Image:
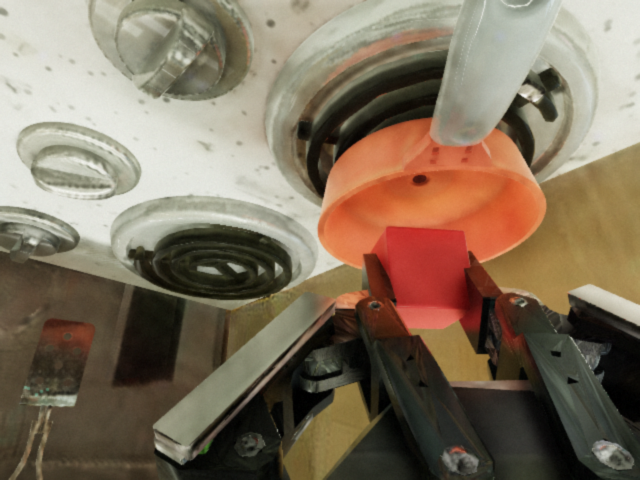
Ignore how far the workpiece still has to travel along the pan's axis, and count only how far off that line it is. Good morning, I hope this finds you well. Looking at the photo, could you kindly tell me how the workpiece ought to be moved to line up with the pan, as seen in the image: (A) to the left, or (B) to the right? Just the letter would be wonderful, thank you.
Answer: B
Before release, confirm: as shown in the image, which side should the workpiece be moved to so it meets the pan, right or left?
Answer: Right
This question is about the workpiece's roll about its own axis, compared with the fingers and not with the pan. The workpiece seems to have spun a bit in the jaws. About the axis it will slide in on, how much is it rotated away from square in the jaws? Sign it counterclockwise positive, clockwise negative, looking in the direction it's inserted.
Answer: -10°
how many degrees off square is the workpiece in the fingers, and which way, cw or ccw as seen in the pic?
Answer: 10° cw
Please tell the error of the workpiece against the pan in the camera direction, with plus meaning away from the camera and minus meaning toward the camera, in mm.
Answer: -7.1 mm
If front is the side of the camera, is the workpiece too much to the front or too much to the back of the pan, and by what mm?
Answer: Too much to the front, 7.1 mm.
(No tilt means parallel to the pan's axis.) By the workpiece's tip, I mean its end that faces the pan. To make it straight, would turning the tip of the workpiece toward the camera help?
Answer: No
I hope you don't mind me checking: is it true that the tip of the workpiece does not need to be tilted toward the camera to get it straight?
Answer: Yes
